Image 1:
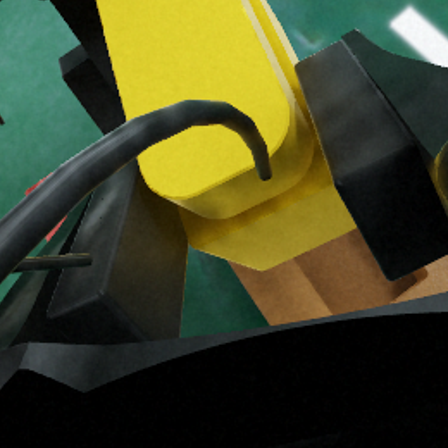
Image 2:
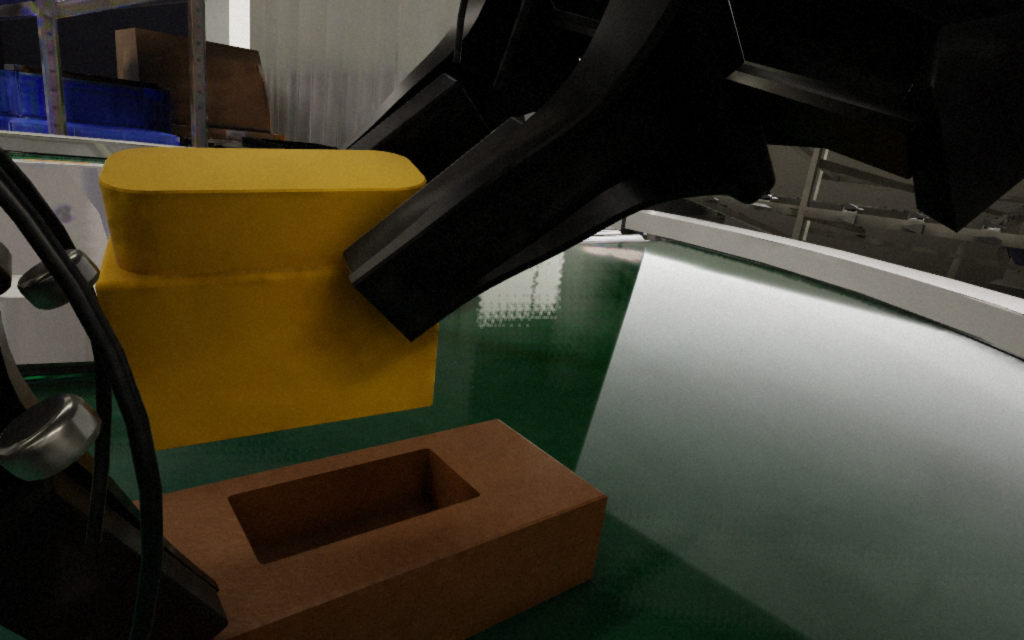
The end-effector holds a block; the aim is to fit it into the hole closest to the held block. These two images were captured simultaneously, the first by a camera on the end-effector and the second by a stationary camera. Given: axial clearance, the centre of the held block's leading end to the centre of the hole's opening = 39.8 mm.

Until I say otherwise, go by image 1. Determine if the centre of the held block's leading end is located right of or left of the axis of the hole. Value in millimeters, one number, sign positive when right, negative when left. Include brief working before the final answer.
Leading end at [270, 138], hole at [331, 224]
Gap along the axis ≈ 39.8 mm
Pushed straight in, it lands at [280, 179]
Its miss has a component of 49.7 px left
Scale that way ≈ 3.07 px/mm
Offset = 49.7 / 3.07 = 16.2 mm
Final answer: -16.2
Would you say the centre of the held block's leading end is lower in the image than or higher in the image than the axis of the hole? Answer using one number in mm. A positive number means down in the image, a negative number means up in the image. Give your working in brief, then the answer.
Leading end at [270, 138], hole at [331, 224]
Gap along the axis ≈ 39.8 mm
Pushed straight in, it lands at [280, 179]
Its miss has a component of 47.3 px up in the image
Scale that way ≈ 2.98 px/mm
Offset = 47.3 / 2.98 = 15.9 mm
Final answer: -15.9
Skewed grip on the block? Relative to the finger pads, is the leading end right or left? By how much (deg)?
left, 1°
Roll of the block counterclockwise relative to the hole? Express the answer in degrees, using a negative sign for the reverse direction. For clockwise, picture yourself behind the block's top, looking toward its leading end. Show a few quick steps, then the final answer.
Across its leading end, its midline runs from [218, 164] to [323, 110]
Matched to the hole, that would run from [223, 174] to [317, 101]
So it's rolled about 12° clockwise
Final answer: -12
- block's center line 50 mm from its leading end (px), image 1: [185, 48]
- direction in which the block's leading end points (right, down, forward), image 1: [0.35, 0.35, 0.87]
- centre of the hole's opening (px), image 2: [359, 496]
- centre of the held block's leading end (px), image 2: [290, 387]
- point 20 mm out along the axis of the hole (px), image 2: [363, 434]
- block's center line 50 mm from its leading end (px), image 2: [276, 188]
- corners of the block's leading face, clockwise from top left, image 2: [144, 368], [401, 339], [434, 406], [133, 455]
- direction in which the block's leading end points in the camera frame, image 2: [-0.13, 0.86, 0.50]
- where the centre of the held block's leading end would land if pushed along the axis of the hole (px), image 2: [287, 527]
